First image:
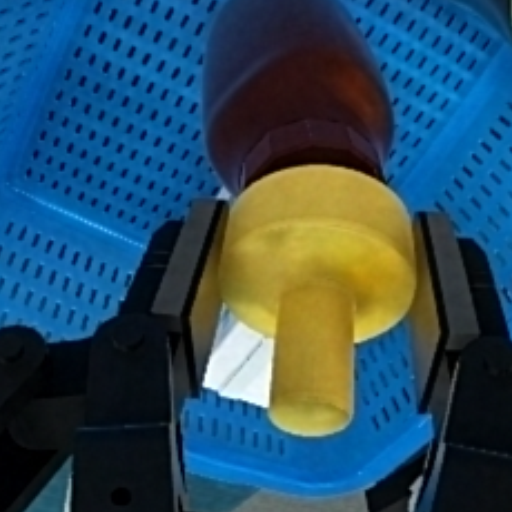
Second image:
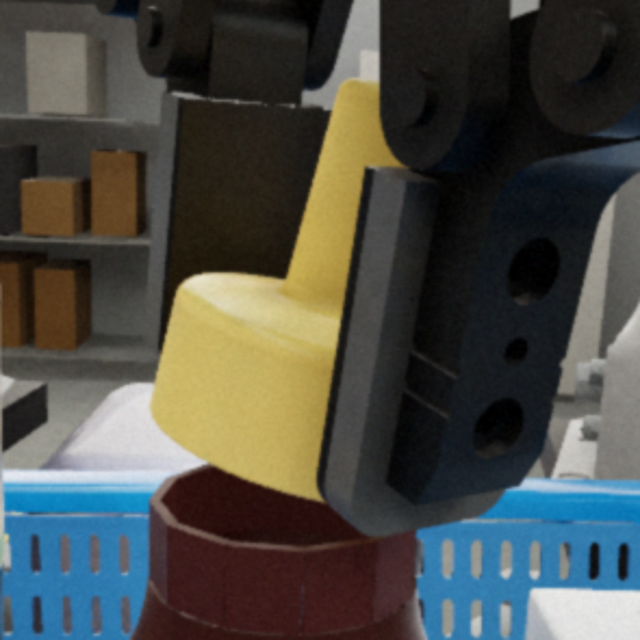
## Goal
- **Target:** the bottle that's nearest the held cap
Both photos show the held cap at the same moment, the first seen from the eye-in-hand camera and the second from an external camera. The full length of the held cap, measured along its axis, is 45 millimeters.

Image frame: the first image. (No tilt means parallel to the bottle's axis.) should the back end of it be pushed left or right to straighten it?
right

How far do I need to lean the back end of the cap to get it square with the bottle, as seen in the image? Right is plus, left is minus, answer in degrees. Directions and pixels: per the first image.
10°

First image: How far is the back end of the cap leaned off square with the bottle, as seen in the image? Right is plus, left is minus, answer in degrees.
-10°

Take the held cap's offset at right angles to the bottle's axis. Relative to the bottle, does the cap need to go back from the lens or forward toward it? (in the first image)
Forward toward the lens, 2.5 mm.

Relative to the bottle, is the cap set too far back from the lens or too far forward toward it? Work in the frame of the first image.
Too far back from the lens, 2.5 mm.

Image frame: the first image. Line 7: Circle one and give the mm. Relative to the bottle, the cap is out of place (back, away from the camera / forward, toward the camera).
Back, away from the camera, 2.5 mm

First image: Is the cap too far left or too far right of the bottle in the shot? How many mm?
Left, 0.6 mm

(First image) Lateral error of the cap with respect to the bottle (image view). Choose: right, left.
Left

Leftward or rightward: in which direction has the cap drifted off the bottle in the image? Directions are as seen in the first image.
Leftward

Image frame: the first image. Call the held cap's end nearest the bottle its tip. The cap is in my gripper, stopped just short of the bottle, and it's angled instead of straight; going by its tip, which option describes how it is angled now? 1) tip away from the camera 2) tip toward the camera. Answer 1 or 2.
2

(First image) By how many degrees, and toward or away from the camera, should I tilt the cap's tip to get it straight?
8 degrees, away from the camera.

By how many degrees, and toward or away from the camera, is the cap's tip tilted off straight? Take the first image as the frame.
8 degrees, toward the camera.
